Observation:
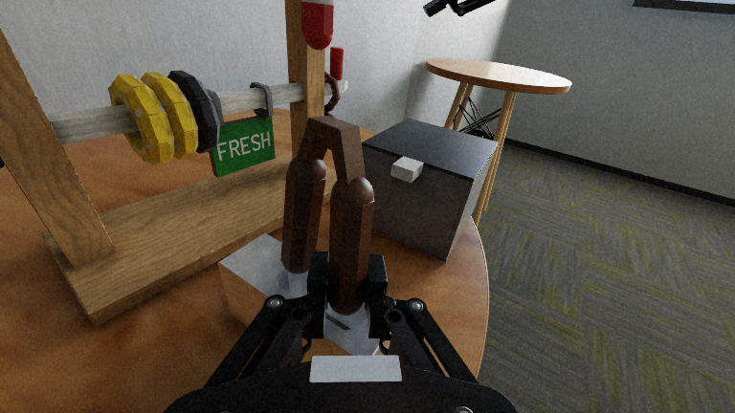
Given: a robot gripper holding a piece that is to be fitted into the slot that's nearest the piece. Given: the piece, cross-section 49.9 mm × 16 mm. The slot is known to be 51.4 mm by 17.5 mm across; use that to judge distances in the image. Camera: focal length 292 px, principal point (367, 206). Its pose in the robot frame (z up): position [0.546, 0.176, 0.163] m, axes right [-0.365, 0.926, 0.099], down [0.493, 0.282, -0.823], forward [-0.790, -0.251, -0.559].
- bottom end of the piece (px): (319, 288)
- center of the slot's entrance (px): (320, 294)
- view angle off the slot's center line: 39 deg
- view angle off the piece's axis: 45 deg
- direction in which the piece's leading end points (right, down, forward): [-0.14, 0.87, 0.48]
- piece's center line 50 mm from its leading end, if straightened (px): (320, 204)
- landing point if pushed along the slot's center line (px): (319, 293)

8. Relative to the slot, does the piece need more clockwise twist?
No.

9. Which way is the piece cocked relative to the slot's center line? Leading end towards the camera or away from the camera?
towards

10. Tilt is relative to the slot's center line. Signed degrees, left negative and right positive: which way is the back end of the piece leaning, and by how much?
+3°

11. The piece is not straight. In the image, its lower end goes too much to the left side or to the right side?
left

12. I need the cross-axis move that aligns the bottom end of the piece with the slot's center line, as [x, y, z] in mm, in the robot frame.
[0.2, 0.5, 0.0]

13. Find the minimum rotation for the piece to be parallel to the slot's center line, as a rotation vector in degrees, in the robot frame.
[0, 6, 0]
